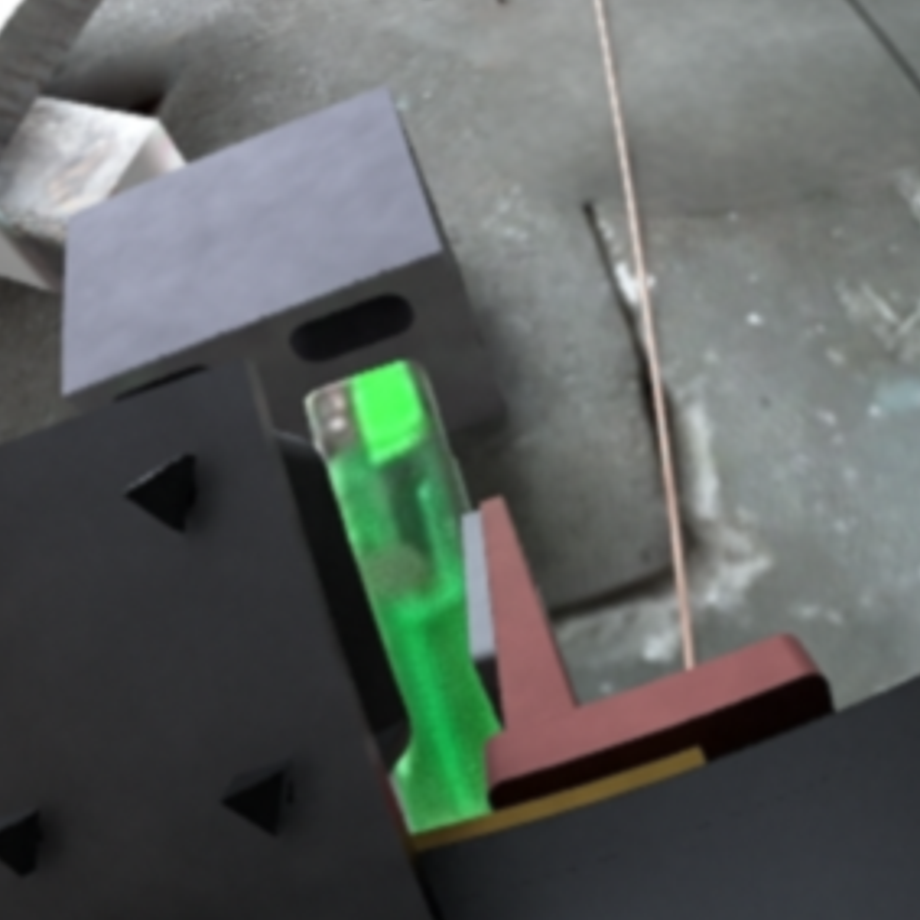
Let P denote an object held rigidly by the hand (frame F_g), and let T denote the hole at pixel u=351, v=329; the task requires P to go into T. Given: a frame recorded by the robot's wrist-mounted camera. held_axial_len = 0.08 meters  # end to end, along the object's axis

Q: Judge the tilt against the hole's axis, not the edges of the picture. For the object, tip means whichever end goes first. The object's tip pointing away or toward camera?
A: toward
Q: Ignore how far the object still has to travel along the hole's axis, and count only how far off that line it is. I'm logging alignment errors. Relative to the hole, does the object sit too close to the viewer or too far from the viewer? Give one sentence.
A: It sits too close to the viewer.
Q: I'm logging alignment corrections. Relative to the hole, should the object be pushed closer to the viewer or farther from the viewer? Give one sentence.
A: It should be pushed farther from the viewer.
